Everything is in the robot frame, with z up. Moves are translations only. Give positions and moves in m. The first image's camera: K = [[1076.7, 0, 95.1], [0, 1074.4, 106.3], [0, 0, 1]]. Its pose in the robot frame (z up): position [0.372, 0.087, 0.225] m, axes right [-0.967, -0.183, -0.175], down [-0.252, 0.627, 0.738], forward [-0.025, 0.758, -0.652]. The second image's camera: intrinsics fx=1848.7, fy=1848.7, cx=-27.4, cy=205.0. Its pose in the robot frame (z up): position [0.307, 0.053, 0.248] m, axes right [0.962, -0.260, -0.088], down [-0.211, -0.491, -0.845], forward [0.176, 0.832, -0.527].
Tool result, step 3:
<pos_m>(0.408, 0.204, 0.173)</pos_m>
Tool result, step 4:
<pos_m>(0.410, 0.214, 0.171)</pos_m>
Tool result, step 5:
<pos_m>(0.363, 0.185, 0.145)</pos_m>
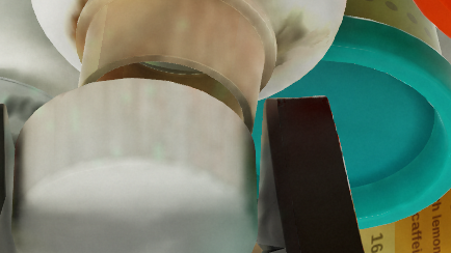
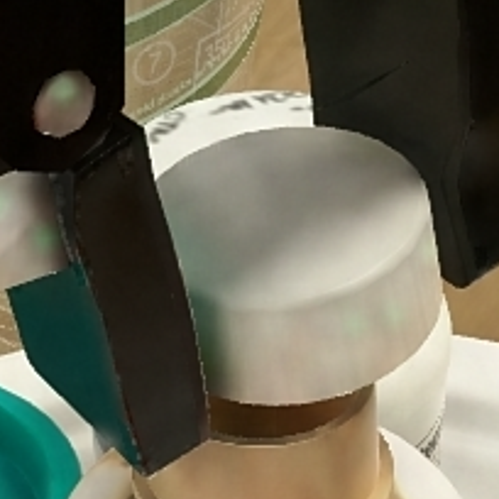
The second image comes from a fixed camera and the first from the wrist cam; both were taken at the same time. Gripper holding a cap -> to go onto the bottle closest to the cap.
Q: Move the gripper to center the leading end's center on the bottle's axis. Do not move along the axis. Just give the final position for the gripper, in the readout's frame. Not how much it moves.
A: (0.360, 0.186, 0.145)
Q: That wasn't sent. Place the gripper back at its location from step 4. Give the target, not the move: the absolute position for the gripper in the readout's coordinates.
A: (0.410, 0.214, 0.171)
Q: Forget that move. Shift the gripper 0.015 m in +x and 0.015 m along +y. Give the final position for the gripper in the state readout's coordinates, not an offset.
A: (0.378, 0.200, 0.145)
